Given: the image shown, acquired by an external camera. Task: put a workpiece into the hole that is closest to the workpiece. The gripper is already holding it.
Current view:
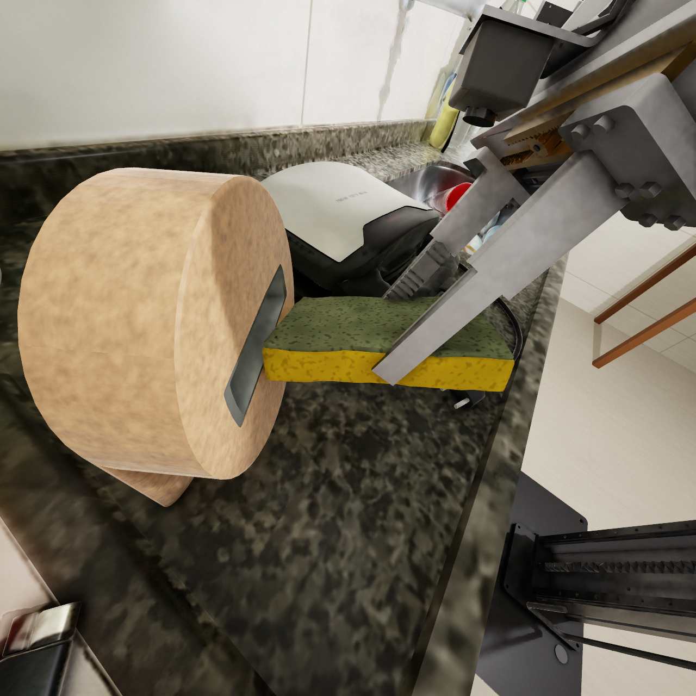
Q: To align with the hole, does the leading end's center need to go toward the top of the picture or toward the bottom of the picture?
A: Down

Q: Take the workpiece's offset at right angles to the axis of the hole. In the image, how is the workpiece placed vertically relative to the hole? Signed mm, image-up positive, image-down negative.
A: +2 mm

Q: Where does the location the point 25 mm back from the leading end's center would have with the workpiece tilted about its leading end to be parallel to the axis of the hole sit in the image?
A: (329, 333)

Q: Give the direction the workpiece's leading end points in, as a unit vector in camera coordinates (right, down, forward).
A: [-1.00, -0.04, 0.08]

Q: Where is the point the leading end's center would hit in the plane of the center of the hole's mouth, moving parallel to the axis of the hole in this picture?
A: (278, 329)

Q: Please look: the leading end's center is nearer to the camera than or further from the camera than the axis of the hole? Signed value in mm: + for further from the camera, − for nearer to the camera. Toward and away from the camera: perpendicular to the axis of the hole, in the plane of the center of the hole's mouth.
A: +25

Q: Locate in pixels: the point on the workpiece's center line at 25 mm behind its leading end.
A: (329, 331)

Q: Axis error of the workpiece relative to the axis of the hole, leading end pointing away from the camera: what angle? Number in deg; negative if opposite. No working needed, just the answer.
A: +3

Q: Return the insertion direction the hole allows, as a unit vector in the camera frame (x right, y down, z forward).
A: [-1.00, -0.09, 0.02]

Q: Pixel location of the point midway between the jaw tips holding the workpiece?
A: (381, 337)

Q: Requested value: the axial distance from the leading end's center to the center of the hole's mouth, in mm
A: 4 mm

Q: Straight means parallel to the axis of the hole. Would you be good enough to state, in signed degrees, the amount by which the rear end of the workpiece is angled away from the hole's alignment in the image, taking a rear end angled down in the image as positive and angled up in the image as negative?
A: -3°

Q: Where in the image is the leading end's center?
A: (285, 330)

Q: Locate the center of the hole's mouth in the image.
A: (263, 332)

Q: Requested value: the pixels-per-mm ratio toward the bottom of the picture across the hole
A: 2.1

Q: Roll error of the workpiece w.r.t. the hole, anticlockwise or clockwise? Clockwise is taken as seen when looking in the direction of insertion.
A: Clockwise

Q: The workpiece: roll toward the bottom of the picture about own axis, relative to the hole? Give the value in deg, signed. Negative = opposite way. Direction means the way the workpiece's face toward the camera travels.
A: -21
